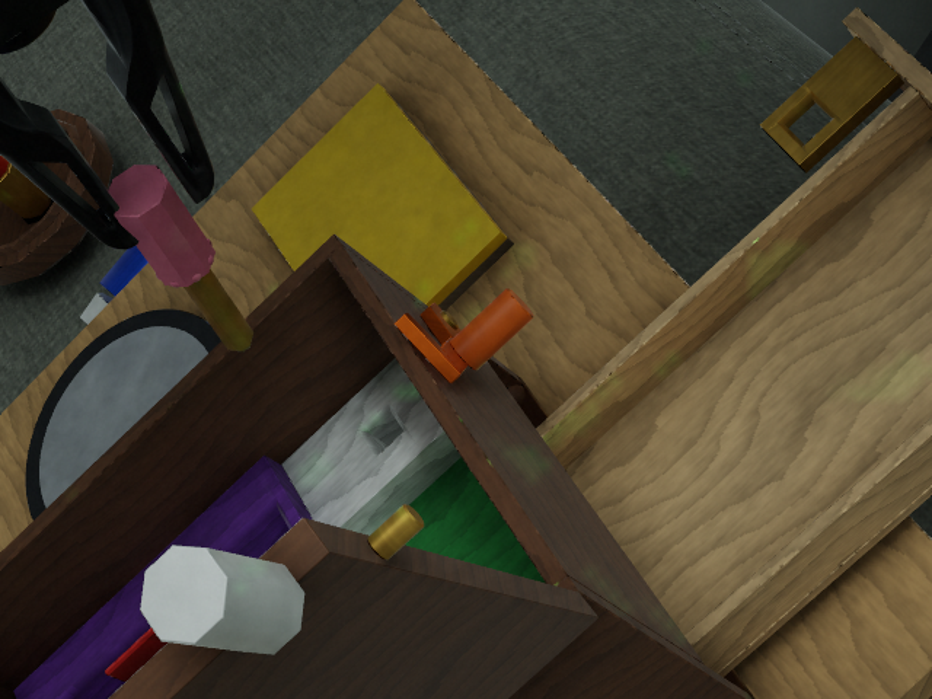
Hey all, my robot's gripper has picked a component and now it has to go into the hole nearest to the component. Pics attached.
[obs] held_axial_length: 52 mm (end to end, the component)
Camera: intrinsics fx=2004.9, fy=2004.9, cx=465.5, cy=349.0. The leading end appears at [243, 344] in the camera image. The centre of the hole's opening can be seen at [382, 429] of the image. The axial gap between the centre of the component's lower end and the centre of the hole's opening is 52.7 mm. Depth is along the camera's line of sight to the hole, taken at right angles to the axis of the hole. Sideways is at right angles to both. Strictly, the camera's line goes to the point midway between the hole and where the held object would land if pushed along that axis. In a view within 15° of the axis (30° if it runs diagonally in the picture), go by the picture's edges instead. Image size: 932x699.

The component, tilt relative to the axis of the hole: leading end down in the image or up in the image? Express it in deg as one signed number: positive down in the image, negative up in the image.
13
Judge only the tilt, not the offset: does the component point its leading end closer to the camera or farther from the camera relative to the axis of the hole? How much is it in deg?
farther, 10 degrees
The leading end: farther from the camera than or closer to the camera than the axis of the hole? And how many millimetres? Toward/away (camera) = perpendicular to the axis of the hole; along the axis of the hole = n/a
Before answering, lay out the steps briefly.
Leading end at [243, 344], hole at [382, 429]
Gap along the axis ≈ 52.7 mm
Pushed straight in, it lands at [395, 445]
Its miss has a component of 19.6 px closer to the camera
Scale that way ≈ 3.44 px/mm
Offset = 19.6 / 3.44 = 5.7 mm
So: closer, 5.7 mm
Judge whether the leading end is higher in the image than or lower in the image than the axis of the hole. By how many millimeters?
lower, 1.4 mm
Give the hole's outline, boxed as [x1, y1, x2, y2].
[360, 404, 404, 454]
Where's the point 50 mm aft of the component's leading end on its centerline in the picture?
[140, 196]
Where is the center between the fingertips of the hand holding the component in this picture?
[161, 226]
